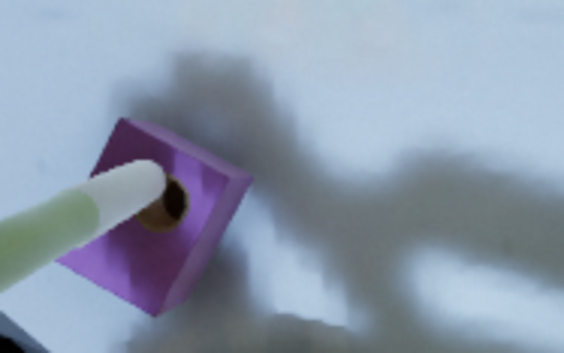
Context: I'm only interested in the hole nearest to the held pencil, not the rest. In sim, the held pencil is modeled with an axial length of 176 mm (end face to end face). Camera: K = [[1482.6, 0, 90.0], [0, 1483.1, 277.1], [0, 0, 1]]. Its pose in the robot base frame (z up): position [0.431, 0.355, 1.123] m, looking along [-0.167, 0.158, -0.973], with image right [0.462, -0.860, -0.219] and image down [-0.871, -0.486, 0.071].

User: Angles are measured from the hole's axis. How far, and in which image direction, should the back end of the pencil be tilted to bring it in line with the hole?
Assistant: 2° to the left
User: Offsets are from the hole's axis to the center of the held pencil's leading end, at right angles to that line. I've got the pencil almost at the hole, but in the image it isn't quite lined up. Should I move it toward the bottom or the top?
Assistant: bottom
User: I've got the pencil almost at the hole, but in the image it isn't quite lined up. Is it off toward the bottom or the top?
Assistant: top
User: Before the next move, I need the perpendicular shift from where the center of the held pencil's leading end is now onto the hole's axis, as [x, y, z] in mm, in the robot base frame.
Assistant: [-2.9, -2.8, 0.0]
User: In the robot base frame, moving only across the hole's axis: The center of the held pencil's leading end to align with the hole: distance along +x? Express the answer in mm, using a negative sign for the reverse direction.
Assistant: -2.9
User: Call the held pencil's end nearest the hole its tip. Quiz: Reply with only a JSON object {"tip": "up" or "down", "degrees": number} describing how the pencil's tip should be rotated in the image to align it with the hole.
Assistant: {"tip": "down", "degrees": 4}
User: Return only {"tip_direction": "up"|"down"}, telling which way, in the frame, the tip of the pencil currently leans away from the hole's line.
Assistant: {"tip_direction": "up"}
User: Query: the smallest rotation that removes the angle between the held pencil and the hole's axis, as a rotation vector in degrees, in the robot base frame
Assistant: [-3, 3, 0]
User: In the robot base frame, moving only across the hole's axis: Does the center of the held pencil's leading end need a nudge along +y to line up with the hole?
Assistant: No
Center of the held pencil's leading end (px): (145, 180)
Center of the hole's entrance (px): (160, 202)
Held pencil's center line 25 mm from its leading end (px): (120, 193)
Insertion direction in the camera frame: [0.22, -0.07, 0.97]
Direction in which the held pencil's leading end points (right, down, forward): [0.19, -0.14, 0.97]
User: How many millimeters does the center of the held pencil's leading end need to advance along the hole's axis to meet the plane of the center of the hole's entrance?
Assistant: Can't tell exactly from nearly end-on: roughly 0 to 17 mm. A look from the side would help.
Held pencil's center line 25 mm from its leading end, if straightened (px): (115, 181)
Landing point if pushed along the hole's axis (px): (154, 180)
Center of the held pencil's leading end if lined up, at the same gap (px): (152, 203)
